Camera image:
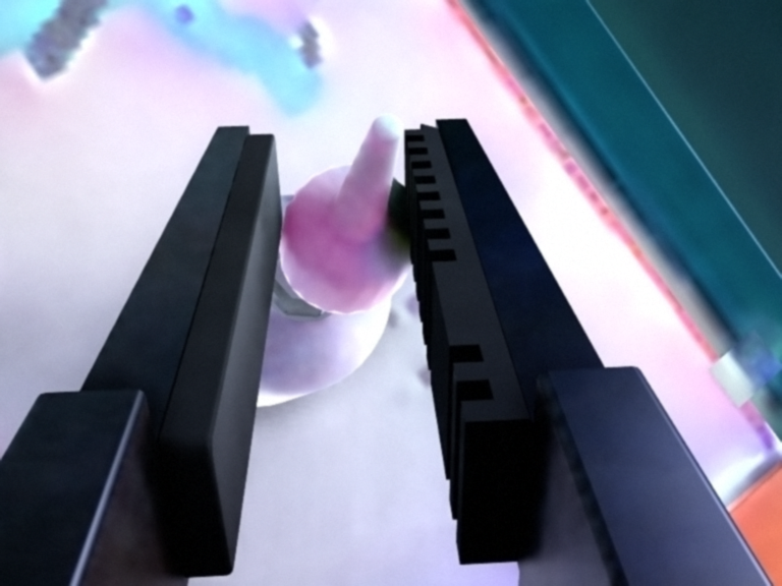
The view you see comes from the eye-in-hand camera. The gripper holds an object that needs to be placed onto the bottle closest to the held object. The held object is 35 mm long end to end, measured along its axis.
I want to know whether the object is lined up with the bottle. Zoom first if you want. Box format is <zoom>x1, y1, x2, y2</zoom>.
<zoom>190, 80, 540, 430</zoom>
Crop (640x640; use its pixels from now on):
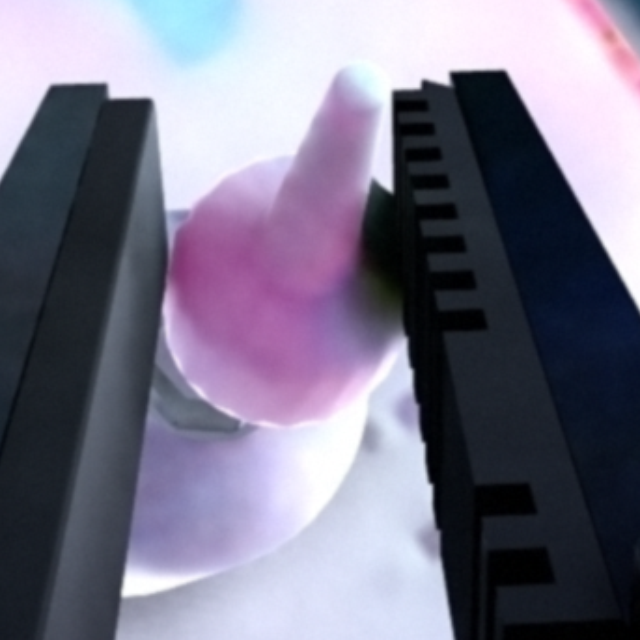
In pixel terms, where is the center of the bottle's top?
[214, 343]
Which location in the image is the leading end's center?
[280, 317]
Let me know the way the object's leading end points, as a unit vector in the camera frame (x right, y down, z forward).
[-0.15, 0.28, 0.95]
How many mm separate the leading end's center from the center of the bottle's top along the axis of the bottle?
Can't tell exactly from nearly end-on: roughly 9 to 22 mm. A side view would help.
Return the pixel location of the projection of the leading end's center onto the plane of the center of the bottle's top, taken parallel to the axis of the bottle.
[259, 358]
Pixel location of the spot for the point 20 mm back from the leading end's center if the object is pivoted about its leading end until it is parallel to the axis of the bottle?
[322, 233]
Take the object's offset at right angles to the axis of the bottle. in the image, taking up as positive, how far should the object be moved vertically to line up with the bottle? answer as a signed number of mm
+1.0 mm
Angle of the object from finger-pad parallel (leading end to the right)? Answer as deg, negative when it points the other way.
-7
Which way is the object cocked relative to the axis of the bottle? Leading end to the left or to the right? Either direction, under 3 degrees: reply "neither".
neither
